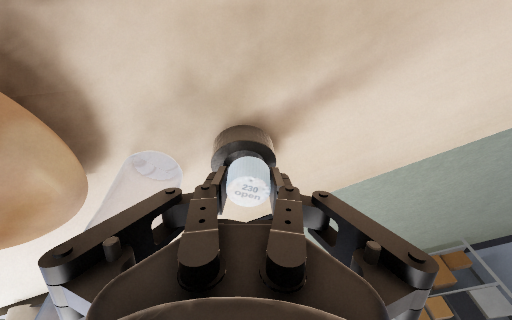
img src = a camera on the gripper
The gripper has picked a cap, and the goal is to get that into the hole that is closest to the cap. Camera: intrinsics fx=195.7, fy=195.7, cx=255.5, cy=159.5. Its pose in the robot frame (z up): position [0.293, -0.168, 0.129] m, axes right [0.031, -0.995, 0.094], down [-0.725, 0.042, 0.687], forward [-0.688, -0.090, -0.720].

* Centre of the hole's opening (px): (244, 166)
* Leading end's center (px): (249, 172)
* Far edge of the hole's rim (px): (245, 179)
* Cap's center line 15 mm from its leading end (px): (248, 185)
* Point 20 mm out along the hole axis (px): (245, 183)
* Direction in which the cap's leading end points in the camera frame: [0.00, -0.59, 0.81]
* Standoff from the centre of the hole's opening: 1.2 cm
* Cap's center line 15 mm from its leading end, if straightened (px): (250, 187)
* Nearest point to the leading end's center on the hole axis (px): (244, 176)
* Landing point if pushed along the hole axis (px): (248, 162)

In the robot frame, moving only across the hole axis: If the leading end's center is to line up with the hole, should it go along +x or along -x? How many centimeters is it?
0.4 cm -x

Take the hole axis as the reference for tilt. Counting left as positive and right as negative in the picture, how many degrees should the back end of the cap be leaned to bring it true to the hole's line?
-5°

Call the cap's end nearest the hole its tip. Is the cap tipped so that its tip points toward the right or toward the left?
Its tip points toward the right.

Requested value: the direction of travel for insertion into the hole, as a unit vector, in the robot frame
[0.00, 0.00, -1.00]

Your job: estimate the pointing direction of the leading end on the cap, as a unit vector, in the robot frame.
[-0.13, -0.10, -0.99]

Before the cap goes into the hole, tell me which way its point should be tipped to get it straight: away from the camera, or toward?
Toward

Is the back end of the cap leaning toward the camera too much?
Yes

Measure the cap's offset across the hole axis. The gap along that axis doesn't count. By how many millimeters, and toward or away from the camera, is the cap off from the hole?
4 mm toward the camera.

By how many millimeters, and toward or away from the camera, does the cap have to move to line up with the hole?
4 mm away from the camera.
